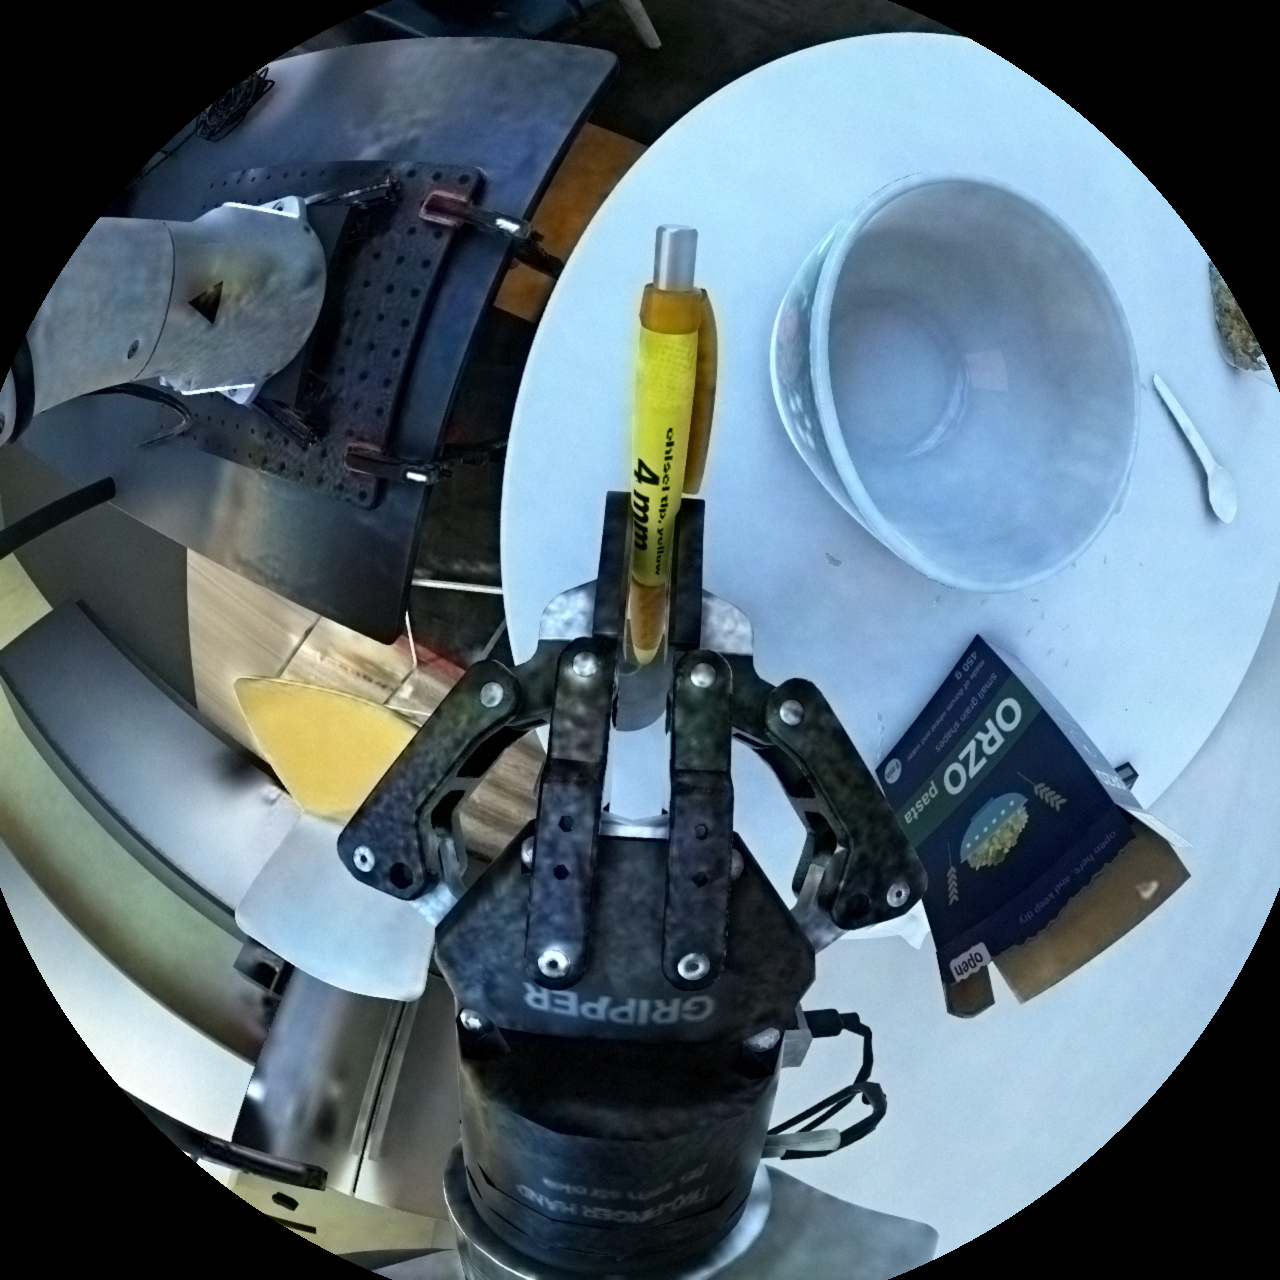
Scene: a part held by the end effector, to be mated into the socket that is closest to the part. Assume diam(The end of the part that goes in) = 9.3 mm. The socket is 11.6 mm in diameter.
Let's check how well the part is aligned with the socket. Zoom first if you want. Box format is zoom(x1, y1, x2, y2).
zoom(570, 560, 700, 690)
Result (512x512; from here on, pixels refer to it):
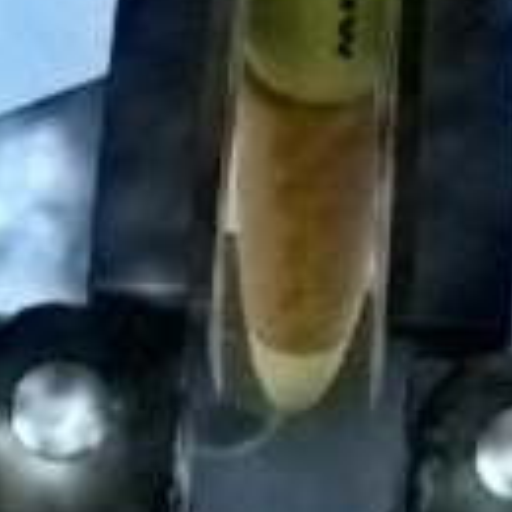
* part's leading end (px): [293, 389]
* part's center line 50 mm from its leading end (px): [318, 45]
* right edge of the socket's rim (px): [279, 392]
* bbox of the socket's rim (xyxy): [155, 339, 278, 447]
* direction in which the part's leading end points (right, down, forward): [-0.03, 0.52, 0.85]
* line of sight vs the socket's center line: 29 degrees
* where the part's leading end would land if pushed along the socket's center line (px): [293, 396]

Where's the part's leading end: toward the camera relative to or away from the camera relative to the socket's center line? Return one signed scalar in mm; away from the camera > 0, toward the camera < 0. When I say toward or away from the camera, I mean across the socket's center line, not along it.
-0.5

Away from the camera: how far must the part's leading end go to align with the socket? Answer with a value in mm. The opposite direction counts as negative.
+0.5

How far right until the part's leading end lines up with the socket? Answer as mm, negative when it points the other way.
-7.2

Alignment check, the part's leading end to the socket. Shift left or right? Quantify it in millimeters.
left, 7.2 mm

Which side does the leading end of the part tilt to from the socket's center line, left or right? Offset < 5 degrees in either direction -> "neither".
neither
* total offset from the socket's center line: 7.2 mm
